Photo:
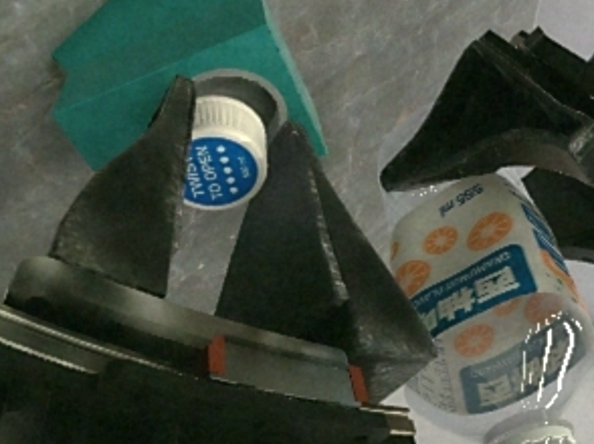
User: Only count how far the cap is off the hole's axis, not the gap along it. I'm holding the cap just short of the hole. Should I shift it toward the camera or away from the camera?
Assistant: I should shift it away from the camera.
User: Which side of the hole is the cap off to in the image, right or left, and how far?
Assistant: Left, 4.2 mm
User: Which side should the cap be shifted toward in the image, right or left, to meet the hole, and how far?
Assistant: Right, 4.2 mm
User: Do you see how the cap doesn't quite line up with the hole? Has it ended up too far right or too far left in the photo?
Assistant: It's ended up too far left.
